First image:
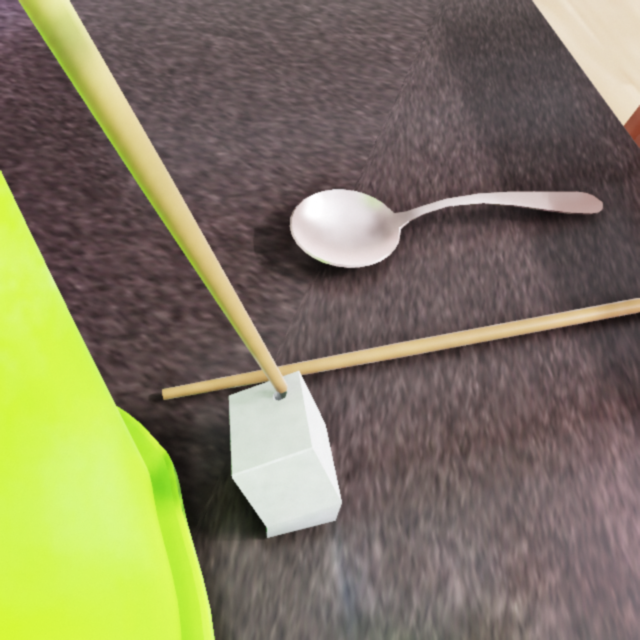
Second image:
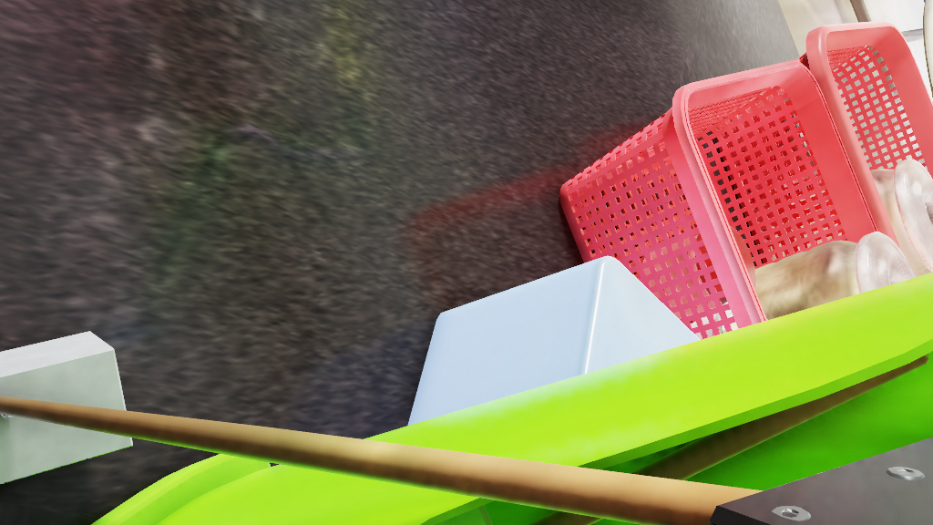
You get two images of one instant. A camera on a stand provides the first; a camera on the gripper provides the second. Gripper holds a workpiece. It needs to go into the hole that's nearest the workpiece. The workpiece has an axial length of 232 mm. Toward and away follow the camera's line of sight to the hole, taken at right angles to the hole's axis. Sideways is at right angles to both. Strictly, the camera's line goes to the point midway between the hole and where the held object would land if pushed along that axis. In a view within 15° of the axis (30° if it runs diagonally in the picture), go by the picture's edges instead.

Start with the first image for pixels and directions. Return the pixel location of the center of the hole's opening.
[279, 394]

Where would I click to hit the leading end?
[281, 387]

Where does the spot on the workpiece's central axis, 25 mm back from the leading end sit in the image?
[261, 354]

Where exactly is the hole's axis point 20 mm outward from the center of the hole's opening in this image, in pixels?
[258, 355]

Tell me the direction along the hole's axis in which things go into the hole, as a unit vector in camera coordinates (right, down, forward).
[0.32, 0.73, 0.60]

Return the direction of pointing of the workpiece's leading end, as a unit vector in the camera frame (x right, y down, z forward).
[0.21, 0.51, 0.83]

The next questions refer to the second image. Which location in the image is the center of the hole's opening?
[8, 407]

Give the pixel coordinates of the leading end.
[2, 404]

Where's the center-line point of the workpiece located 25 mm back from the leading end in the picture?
[52, 412]

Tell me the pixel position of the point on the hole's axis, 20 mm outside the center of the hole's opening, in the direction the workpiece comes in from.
[20, 425]

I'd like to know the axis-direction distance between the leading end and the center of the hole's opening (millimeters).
1.7

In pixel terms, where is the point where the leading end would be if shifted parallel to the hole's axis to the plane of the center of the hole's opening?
[1, 403]

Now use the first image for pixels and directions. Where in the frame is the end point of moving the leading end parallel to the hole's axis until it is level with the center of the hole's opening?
[283, 390]

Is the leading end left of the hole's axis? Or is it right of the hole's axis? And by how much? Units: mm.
1.7 mm right

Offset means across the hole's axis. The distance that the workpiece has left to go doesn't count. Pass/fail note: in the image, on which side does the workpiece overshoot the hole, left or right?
Right

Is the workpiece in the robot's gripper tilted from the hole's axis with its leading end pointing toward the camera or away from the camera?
away

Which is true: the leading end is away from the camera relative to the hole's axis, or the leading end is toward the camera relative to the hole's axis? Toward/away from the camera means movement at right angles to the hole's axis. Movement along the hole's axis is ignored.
away

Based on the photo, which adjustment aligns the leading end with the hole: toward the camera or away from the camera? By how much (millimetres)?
0.9 mm toward

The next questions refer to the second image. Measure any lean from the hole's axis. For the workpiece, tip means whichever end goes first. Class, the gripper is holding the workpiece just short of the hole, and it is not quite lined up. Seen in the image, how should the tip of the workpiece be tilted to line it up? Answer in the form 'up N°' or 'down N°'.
up 5.4°

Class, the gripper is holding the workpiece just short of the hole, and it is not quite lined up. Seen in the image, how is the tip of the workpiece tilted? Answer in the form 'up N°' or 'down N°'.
down 5.4°

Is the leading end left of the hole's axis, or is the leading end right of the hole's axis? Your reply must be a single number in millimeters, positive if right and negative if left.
-1.5

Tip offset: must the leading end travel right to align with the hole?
yes
